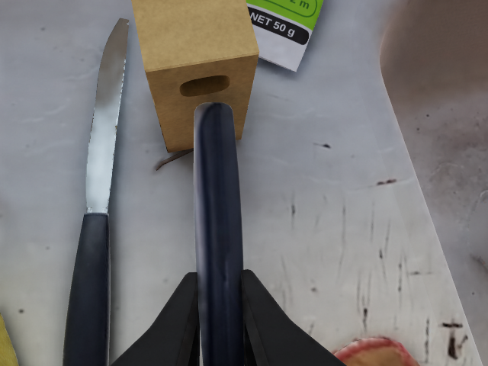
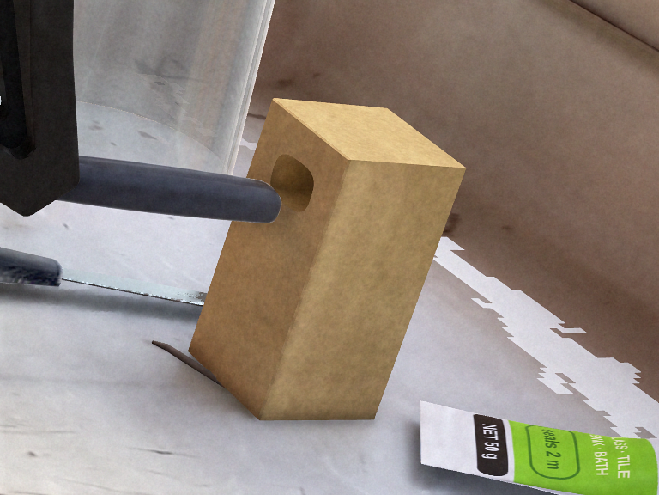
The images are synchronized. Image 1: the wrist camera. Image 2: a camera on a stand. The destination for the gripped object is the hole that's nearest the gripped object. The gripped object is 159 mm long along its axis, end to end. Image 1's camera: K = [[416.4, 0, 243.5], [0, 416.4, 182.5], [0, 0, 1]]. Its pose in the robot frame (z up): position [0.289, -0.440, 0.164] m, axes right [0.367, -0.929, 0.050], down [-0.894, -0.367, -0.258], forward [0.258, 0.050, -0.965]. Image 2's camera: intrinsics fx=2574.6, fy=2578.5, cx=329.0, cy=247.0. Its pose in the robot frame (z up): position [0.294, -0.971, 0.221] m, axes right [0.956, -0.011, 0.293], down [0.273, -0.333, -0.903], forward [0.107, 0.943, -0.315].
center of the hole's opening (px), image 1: (205, 86)
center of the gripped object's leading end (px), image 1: (213, 103)
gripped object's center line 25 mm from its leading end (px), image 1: (216, 179)
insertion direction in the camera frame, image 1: [-0.23, -0.94, 0.24]
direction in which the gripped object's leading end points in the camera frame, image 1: [-0.05, -0.97, 0.24]
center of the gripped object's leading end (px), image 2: (275, 203)
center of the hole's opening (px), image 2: (291, 182)
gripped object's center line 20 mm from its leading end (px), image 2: (197, 194)
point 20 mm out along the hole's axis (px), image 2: (221, 178)
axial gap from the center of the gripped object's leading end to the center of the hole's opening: 4 mm
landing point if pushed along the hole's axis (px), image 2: (290, 204)
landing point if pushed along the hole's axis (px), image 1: (210, 92)

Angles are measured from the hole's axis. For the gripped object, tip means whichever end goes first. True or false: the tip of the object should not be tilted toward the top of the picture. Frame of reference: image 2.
False

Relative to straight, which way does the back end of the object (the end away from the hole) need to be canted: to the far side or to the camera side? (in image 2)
Camera side

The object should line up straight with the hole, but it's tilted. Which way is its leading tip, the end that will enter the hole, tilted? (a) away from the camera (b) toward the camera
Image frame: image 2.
b

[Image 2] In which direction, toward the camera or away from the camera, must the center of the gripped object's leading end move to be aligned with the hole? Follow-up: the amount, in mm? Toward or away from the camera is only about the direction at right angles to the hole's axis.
0 mm

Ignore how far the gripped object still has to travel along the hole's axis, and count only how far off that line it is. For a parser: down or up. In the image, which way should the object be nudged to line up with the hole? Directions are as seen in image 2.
up

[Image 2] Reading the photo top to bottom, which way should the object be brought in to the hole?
Toward the top

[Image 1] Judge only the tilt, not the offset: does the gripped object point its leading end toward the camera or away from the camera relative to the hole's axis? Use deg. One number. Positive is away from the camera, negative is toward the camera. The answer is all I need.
-0.4
